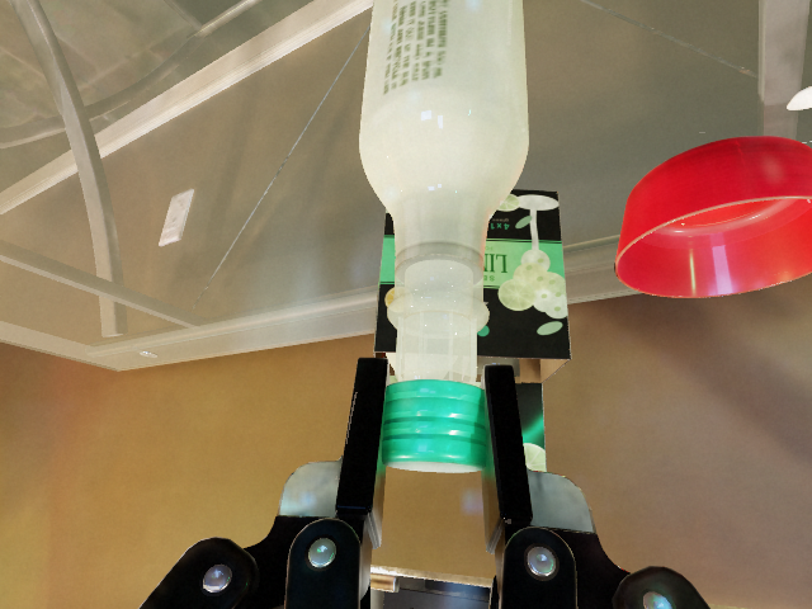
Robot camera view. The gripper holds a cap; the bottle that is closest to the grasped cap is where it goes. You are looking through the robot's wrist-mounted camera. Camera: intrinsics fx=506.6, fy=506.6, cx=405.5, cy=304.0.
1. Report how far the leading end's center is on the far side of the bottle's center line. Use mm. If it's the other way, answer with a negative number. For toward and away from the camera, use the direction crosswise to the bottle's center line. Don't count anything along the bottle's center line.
3.1

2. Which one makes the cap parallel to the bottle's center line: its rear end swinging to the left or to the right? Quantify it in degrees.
0°
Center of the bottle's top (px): (435, 379)
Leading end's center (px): (435, 391)
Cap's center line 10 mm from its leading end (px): (433, 433)
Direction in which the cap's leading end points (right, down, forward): [0.06, -0.92, 0.39]
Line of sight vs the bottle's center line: 76°
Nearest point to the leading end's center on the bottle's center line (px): (435, 388)
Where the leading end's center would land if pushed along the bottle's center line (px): (435, 382)
